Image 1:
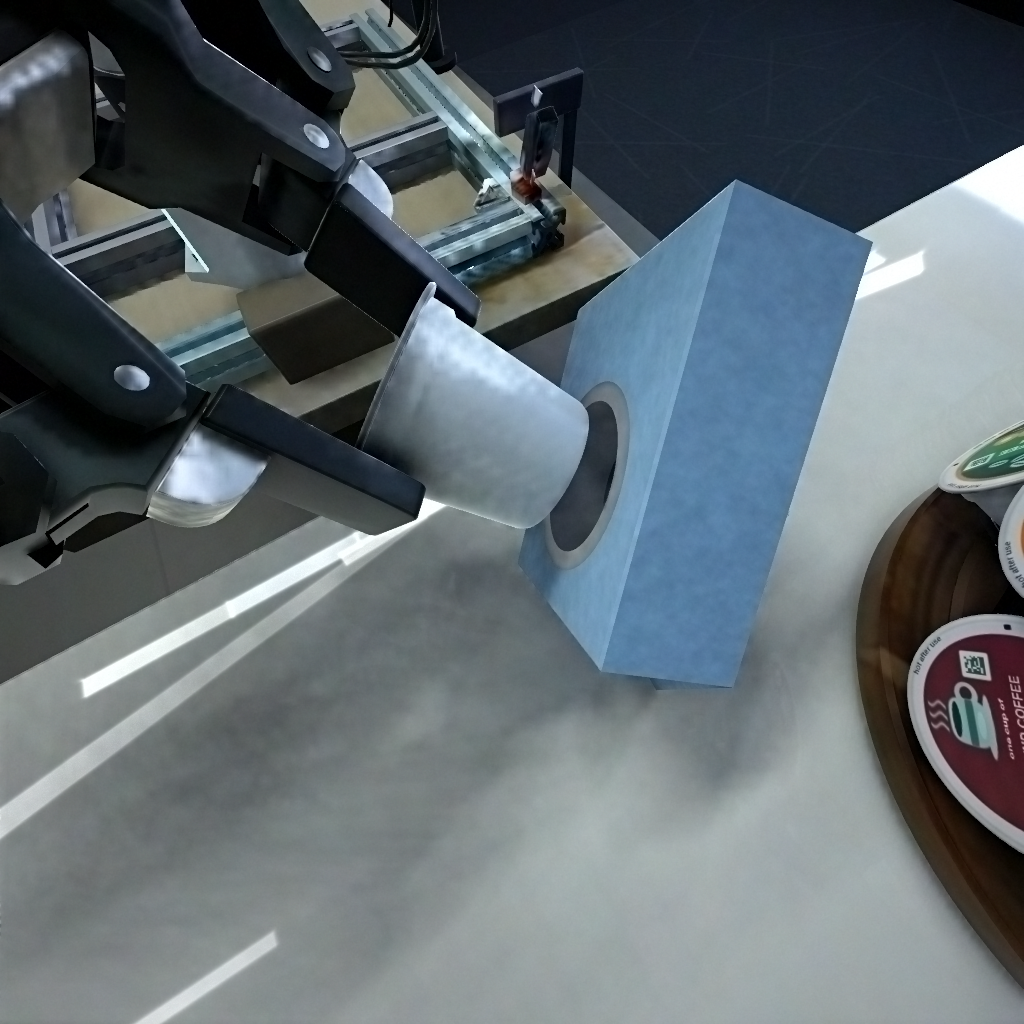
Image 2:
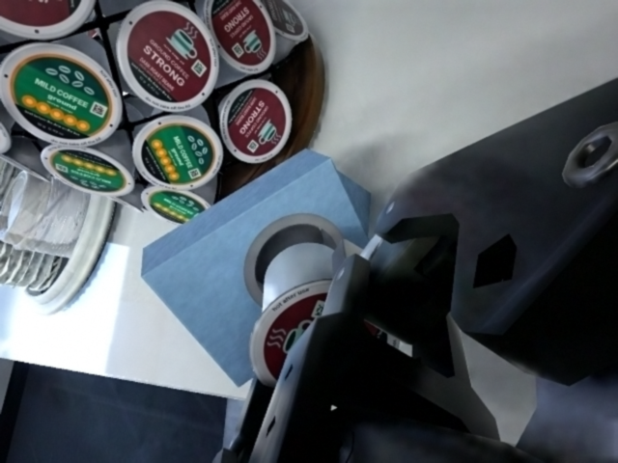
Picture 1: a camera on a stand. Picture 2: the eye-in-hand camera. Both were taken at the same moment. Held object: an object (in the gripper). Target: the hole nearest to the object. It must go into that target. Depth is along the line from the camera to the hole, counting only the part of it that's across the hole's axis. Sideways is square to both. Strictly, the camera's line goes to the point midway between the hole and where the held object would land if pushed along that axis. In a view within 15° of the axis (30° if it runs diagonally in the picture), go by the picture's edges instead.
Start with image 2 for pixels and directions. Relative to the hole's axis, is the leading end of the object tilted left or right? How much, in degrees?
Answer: right, 11.4 degrees
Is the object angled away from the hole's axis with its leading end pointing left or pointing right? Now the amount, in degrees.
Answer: right, 11.4 degrees
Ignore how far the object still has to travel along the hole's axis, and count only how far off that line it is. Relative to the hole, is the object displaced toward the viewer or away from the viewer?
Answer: Away from the viewer
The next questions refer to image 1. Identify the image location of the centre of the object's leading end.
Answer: (550, 467)
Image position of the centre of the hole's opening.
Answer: (578, 476)
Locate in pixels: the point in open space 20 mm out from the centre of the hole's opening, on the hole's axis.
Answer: (505, 459)
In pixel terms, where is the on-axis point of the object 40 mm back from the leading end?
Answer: (405, 396)
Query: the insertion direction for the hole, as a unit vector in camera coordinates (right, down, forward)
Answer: [0.95, 0.20, 0.23]
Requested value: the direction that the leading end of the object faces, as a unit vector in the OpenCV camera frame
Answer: [0.87, 0.38, 0.30]
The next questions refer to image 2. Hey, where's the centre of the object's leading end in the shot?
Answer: (306, 279)
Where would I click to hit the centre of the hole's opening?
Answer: (298, 266)
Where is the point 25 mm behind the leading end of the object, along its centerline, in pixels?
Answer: (316, 312)
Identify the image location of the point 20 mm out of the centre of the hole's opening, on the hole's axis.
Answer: (315, 286)
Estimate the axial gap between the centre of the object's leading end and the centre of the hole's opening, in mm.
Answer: 7.1 mm
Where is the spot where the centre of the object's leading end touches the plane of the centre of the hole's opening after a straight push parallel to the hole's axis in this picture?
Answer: (300, 272)
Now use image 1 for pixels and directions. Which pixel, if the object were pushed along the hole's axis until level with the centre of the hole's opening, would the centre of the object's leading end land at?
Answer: (574, 473)
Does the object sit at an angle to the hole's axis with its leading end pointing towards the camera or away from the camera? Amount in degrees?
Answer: away, 3.1 degrees
